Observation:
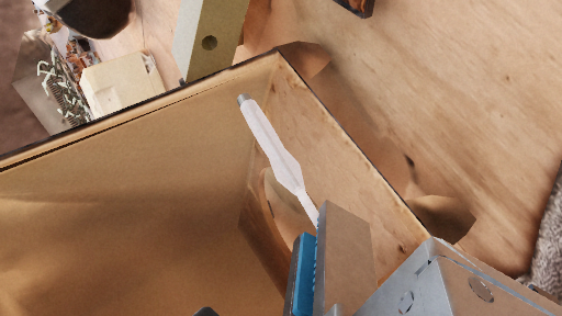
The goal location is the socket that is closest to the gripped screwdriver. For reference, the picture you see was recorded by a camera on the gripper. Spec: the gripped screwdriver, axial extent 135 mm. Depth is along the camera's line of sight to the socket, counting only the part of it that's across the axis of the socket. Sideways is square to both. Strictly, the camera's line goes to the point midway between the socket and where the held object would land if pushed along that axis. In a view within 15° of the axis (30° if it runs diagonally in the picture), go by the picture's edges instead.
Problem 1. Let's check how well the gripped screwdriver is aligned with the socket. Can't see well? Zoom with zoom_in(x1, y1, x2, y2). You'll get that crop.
zoom_in(170, 20, 300, 150)
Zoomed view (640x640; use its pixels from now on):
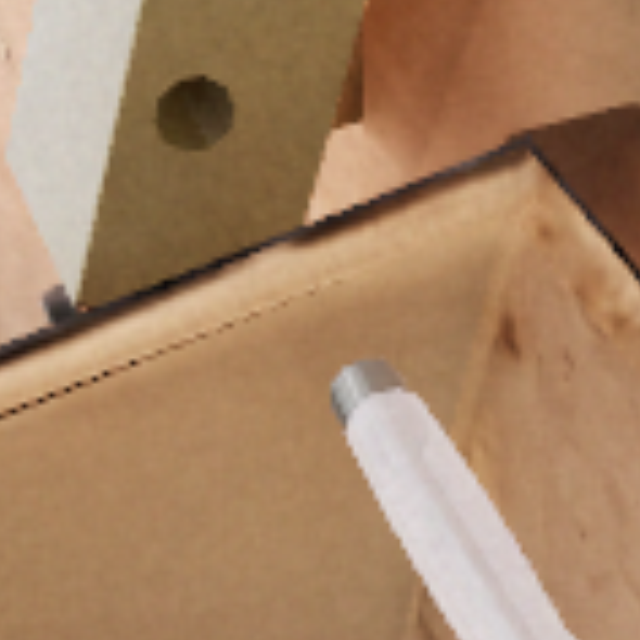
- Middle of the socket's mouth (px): (194, 114)
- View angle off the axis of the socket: 30.3°
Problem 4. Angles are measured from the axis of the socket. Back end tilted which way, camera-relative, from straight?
Away from the camera.
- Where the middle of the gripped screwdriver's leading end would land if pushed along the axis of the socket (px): (202, 117)
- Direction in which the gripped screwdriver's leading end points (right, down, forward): [-0.40, -0.66, 0.63]
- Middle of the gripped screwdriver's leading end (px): (363, 386)
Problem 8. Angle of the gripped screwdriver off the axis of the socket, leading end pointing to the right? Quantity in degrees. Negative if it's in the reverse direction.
-0.4
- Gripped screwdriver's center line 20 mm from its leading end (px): (425, 489)
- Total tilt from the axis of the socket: 4.4°
